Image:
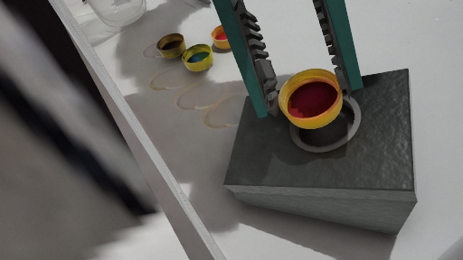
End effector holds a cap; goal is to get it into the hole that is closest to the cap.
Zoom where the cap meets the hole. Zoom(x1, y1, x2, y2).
zoom(250, 60, 360, 170)
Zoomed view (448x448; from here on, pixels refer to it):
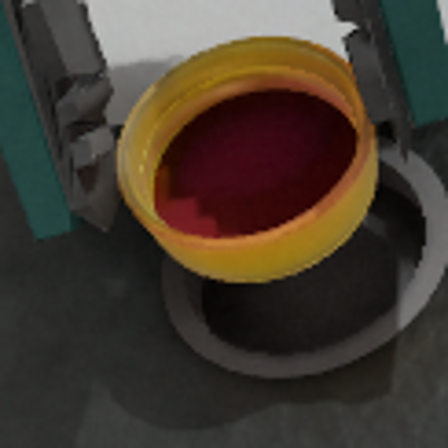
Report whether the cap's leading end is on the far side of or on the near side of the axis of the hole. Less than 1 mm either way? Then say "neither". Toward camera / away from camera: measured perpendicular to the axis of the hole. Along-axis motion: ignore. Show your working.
Leading end at (260, 188), hole at (297, 247)
Gap along the axis ≈ 9.8 mm
Pushed straight in, it lands at (288, 235)
Its miss has a component of 15.3 px to the far side
Scale that way ≈ 6.85 px/mm
Offset = 15.3 / 6.85 = 2.2 mm
Final answer: far side
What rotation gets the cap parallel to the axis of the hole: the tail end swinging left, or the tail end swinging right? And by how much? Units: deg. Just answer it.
left, 5°
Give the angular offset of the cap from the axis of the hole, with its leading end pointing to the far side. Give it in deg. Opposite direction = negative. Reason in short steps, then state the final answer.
If it were straight, the cap would be seen about 41° from end-on
It's seen about 35° from end-on
Its tail end leans 41 - 35 = 6° to the near side, so its leading end points to the far side
Final answer: 6
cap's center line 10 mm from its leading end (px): (239, 137)
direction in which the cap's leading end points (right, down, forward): [0.44, 0.47, 0.76]
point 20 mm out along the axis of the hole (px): (237, 147)
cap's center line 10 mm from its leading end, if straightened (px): (228, 135)
